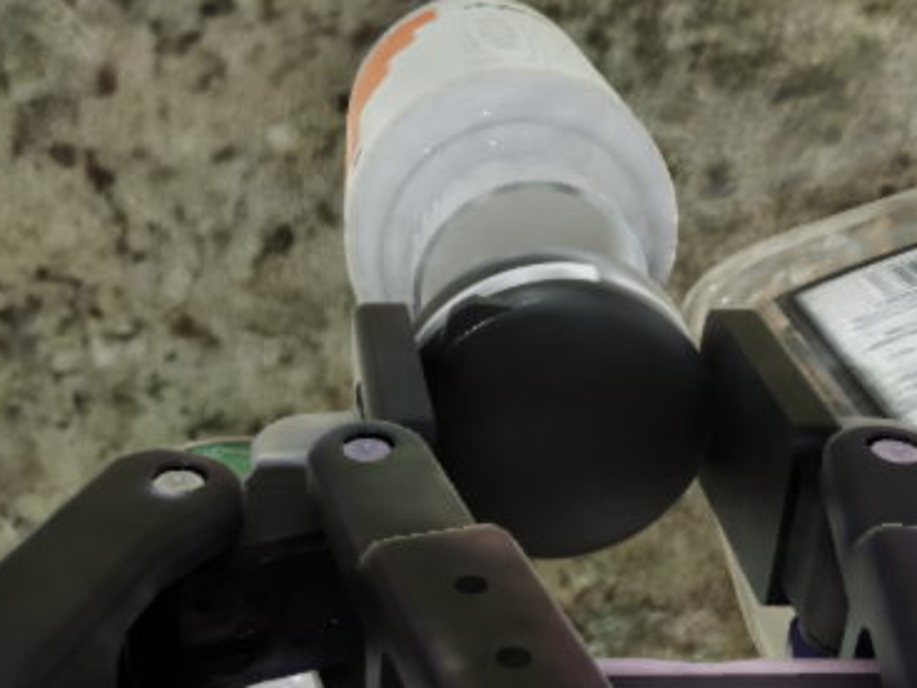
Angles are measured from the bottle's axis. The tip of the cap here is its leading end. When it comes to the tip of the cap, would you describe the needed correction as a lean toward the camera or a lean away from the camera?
Away
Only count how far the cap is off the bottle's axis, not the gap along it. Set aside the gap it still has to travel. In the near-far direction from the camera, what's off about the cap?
It's too far from the camera.
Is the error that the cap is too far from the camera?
Yes
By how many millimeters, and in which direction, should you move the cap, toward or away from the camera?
10.3 mm toward the camera
